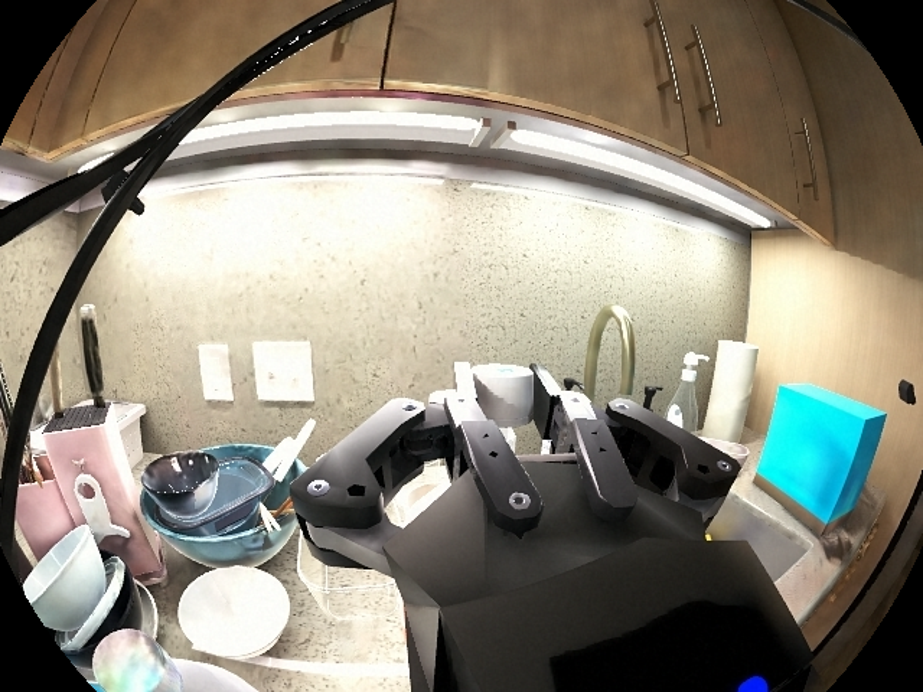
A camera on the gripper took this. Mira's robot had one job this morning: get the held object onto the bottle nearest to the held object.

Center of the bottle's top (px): (487,432)

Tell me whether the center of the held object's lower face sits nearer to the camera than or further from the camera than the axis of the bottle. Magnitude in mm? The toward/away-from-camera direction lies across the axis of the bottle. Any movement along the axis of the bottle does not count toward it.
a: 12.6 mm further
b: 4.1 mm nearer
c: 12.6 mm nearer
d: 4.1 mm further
d

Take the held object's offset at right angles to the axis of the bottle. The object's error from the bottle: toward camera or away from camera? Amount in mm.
Away from camera, 4.1 mm.

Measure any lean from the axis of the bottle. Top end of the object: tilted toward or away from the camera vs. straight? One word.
away

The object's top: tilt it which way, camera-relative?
Toward the camera.
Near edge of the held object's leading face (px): (499,428)

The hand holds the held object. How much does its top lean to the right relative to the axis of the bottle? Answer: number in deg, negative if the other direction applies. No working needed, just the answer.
-1
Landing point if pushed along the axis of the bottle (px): (498,429)
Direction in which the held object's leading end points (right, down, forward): [-0.03, 0.99, 0.12]
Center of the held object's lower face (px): (499,416)
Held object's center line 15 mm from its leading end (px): (501,386)
